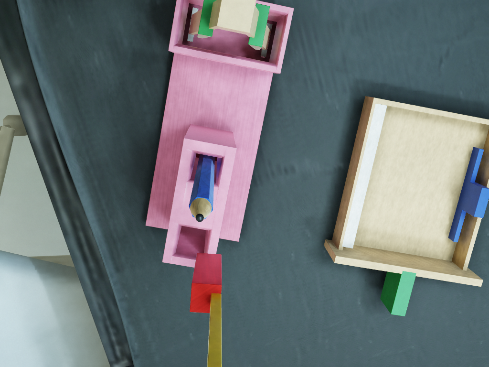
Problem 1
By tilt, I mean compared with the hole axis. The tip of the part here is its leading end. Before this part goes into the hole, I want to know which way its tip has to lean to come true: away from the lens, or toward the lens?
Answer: Toward the lens

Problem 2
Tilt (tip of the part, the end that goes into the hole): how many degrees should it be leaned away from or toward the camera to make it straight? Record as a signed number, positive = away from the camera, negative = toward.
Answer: -5°

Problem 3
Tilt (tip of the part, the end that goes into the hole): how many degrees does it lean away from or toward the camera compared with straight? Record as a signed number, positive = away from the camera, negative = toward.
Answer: 5°

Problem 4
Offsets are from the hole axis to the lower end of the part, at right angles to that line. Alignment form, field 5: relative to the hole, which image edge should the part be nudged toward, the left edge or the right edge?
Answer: Left edge

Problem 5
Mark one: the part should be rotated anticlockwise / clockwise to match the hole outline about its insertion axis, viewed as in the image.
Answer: clockwise

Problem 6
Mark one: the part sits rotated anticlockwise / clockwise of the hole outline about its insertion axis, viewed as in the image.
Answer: anticlockwise

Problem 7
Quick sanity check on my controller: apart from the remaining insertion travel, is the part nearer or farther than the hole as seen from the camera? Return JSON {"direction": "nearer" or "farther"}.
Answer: {"direction": "farther"}

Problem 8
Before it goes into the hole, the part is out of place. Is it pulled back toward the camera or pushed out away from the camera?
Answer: Pushed out
